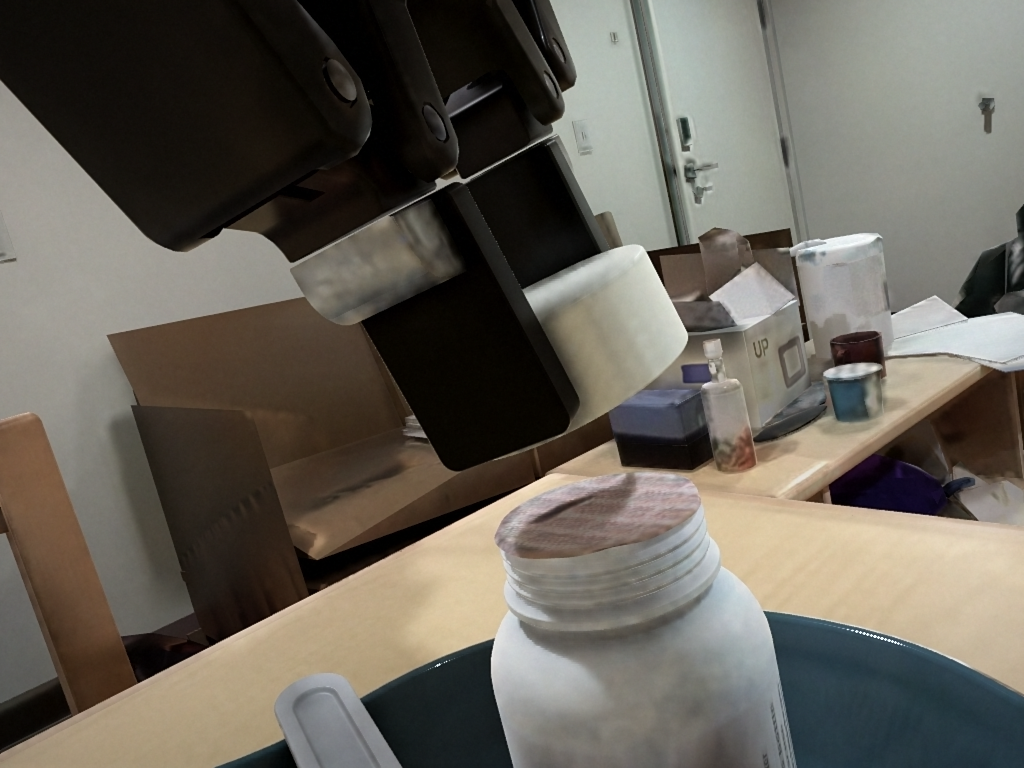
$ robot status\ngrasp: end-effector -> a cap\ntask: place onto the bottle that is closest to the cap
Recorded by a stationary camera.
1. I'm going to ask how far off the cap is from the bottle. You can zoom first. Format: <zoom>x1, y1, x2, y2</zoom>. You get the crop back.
<zoom>380, 230, 770, 620</zoom>
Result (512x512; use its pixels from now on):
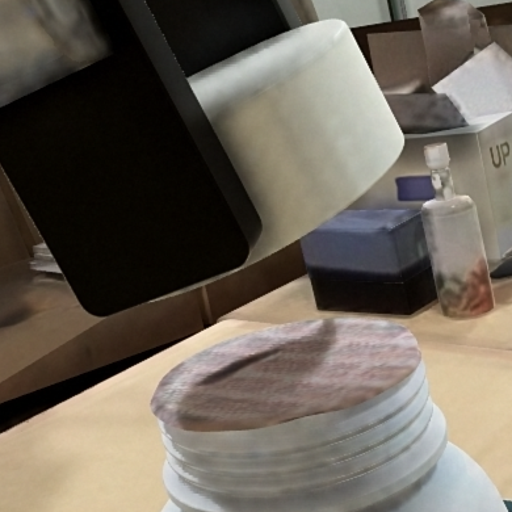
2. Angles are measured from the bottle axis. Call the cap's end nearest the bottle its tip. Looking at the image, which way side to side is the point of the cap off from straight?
Right
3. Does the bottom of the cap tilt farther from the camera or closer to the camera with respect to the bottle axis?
Farther
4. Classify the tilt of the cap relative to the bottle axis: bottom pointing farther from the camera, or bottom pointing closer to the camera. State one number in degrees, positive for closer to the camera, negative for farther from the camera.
-2
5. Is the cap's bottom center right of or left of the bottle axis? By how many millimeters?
0.4 mm left
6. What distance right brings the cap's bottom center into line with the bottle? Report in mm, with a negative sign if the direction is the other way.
0.4
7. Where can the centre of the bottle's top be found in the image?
(286, 367)
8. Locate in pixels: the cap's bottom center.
(248, 213)
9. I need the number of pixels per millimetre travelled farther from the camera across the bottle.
2.6
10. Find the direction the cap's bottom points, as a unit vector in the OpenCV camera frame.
[0.47, 0.86, 0.20]
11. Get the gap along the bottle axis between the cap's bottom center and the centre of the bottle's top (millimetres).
21.6
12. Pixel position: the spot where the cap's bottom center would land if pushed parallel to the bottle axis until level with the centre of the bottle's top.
(283, 367)
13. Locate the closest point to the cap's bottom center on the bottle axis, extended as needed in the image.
(251, 212)
